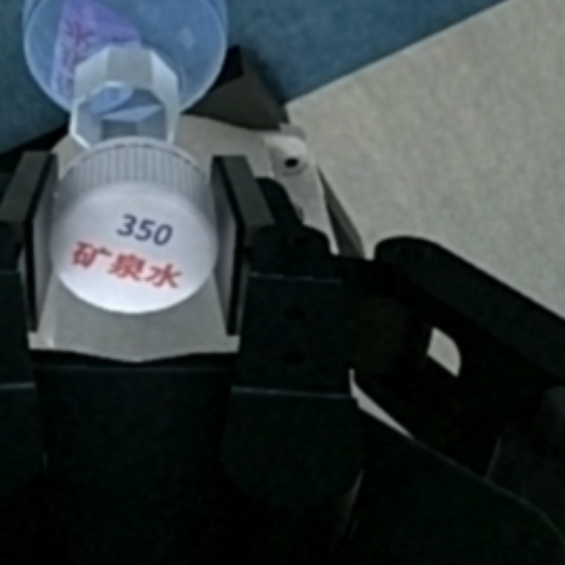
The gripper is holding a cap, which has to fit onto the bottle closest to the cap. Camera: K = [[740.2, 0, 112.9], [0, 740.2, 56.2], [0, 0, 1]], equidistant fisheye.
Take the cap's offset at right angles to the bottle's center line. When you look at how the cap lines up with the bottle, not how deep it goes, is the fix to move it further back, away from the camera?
Yes

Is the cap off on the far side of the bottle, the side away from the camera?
No

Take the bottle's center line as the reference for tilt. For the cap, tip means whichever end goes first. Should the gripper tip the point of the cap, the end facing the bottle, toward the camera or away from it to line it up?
Toward the camera

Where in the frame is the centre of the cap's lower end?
[134, 203]

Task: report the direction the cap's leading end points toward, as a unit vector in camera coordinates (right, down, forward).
[0.03, -0.42, 0.91]

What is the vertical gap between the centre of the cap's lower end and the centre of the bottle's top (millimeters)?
29.8 mm

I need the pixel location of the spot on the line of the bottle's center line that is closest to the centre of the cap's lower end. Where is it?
[122, 219]

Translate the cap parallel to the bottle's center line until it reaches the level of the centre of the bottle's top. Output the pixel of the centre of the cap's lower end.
[133, 107]
